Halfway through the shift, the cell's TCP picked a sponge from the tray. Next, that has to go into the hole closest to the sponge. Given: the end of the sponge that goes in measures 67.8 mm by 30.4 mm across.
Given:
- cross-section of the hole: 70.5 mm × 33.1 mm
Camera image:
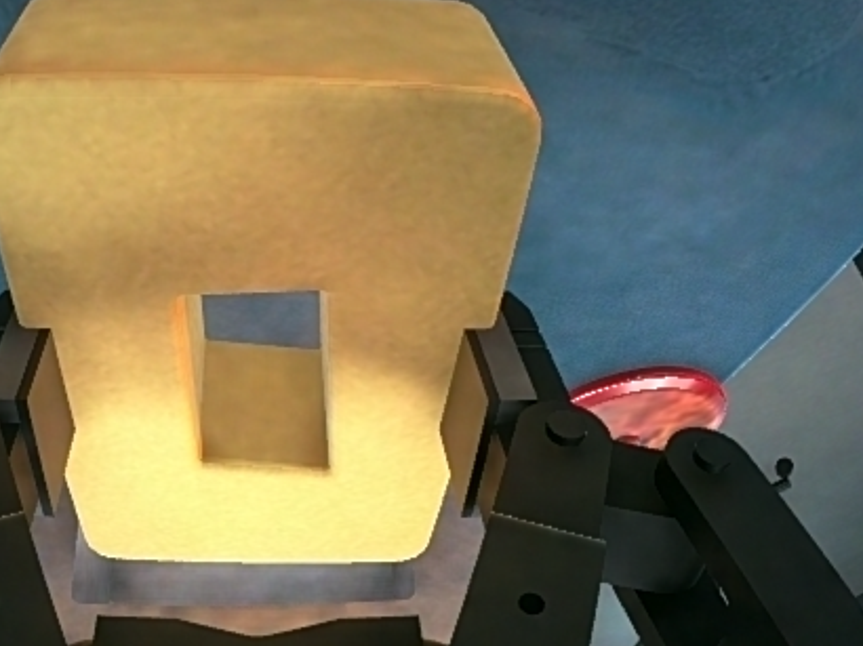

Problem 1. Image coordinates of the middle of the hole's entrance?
x=241, y=531
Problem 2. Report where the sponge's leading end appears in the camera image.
x=254, y=502
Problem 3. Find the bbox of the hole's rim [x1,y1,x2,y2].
[70, 457, 416, 603]
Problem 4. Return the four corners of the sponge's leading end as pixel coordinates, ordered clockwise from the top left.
x=114, y=441, x=393, y=447, x=408, y=565, x=98, y=560
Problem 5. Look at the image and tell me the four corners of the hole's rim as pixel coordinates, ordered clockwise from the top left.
x=85, y=464, x=402, y=457, x=416, y=599, x=70, y=603
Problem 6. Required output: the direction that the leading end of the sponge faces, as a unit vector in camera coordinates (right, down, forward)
[-0.04, 0.74, 0.67]
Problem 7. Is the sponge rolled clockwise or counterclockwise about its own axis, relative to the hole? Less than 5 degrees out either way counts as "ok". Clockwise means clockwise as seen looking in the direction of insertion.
ok
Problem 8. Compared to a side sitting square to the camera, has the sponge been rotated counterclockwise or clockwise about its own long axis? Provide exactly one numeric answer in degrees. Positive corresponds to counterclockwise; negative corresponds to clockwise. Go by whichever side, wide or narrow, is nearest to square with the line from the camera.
2
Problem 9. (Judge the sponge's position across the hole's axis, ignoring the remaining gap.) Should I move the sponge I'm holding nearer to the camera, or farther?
I should move it nearer.
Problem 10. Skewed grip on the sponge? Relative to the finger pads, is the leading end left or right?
left
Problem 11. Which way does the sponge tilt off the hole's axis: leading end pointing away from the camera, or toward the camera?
toward
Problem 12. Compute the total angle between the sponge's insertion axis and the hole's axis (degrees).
9 degrees
